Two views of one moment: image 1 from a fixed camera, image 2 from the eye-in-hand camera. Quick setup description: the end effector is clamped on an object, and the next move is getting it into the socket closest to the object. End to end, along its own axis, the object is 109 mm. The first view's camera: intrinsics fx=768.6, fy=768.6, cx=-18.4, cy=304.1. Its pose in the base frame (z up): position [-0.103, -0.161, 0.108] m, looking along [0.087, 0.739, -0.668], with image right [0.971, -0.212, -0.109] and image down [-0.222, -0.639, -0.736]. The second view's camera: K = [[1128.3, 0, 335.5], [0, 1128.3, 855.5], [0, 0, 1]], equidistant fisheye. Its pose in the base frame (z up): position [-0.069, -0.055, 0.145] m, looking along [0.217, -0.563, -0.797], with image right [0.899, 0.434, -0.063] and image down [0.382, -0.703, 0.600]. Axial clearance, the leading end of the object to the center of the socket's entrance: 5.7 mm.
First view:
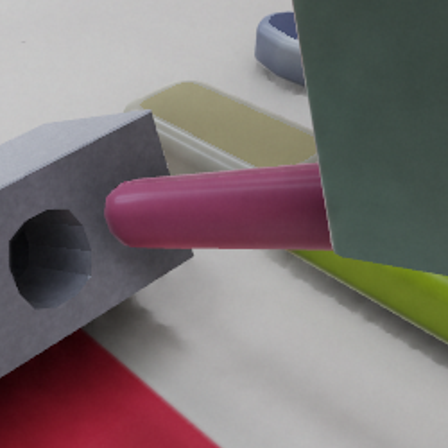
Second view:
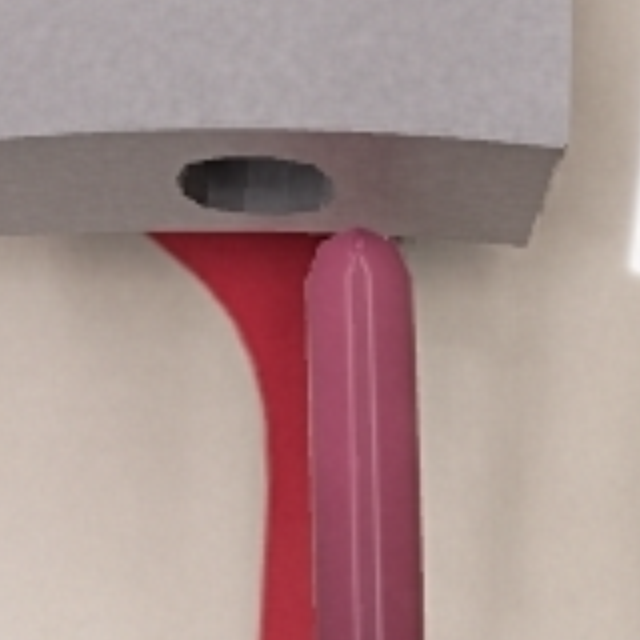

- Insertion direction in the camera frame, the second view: [0.06, -0.98, -0.20]

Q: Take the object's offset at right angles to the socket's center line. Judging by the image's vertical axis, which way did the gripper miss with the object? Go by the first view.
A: Up

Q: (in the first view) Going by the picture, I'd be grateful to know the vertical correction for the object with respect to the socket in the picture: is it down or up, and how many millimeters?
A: Down, 8 mm
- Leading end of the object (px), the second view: [358, 231]
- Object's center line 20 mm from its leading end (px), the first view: [215, 210]
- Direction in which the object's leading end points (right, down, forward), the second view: [-0.03, -0.98, -0.17]
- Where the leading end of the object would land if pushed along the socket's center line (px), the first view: [93, 213]
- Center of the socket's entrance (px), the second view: [256, 187]
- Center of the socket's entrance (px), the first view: [51, 259]

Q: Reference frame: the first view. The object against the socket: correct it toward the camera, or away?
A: toward the camera

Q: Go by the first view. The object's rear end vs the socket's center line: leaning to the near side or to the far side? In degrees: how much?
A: 4 degrees to the far side

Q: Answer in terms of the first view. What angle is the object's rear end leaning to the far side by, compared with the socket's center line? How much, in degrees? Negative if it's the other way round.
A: 4
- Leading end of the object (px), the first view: [115, 214]

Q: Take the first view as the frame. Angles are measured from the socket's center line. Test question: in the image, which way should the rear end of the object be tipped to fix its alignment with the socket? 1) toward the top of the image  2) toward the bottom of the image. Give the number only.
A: 2

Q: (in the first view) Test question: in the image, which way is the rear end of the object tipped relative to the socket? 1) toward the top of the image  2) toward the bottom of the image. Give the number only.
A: 1
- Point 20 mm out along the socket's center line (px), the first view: [131, 270]
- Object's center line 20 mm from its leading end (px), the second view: [364, 432]
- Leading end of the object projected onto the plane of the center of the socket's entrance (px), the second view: [361, 178]
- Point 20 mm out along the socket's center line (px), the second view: [241, 376]

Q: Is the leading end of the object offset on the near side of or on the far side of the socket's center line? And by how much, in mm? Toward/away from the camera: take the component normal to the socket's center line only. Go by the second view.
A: 4 mm to the near side

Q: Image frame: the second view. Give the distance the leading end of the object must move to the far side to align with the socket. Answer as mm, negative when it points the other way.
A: 4
